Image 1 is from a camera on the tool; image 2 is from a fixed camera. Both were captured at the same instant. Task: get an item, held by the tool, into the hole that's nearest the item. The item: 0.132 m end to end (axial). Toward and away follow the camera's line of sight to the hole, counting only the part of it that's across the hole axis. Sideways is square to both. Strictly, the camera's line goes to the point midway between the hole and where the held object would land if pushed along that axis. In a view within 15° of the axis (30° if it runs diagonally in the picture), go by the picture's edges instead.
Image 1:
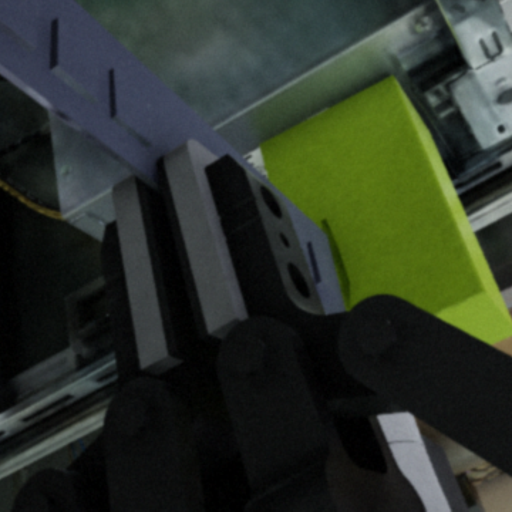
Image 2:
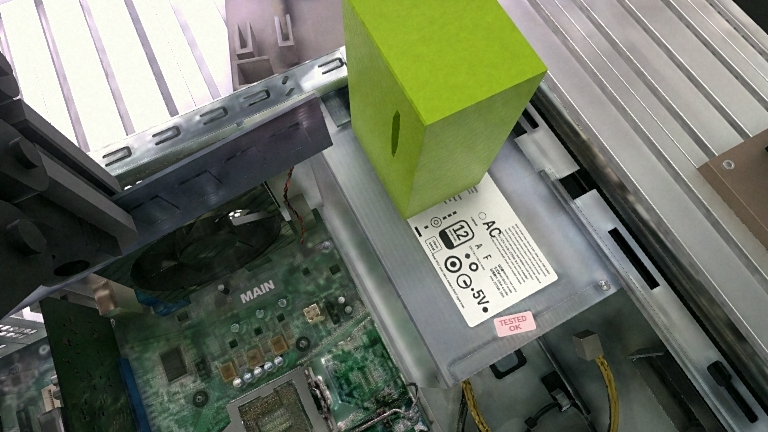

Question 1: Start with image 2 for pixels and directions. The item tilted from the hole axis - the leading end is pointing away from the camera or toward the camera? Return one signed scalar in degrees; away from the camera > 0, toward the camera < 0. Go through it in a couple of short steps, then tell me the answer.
If it were straight, the item would be seen about 82° from end-on
It's seen about 85° from end-on
Its back end leans 85 - 82 = 3° away from the camera, so its leading end points toward the camera
Answer: -3
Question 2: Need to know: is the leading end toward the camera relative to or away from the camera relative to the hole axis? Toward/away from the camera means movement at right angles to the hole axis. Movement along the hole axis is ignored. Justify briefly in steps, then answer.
Image 2: leading end at [324, 121], hole at [395, 135]
Image 1: leading end at [336, 282], hole at [335, 262]
Let g be the gap along the axis, d the offset away from image 2's camera, and s the offset downward in image 2
s ≈ -12.1 mm
In image 2 it looks 16.3 mm out along the axis: 0.96 g + 0.26 d + 0.01 s = 16.3
In image 1 it looks 3.6 mm across the axis (down is positive): -0.82 d + 0.58 s = 3.6
Solving: g = 20.6 mm, d = -12.9 mm
Answer: Toward
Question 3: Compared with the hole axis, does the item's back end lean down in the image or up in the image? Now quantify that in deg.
Down, 3°
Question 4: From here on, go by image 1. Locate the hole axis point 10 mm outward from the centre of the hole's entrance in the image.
[320, 249]
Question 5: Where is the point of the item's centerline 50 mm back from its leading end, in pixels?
[226, 188]
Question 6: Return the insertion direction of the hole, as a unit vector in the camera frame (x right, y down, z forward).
[0.39, 0.45, 0.80]
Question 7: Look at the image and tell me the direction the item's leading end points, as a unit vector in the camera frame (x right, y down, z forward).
[0.43, 0.50, 0.75]
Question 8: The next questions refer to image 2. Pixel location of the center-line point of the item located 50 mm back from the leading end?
[160, 207]
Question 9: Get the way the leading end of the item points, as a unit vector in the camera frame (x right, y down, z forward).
[0.87, -0.48, 0.10]
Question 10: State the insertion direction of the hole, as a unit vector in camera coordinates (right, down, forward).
[0.89, -0.43, 0.17]
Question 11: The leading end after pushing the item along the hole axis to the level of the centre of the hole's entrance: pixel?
[390, 93]
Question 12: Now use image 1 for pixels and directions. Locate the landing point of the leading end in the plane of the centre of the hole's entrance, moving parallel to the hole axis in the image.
[367, 307]
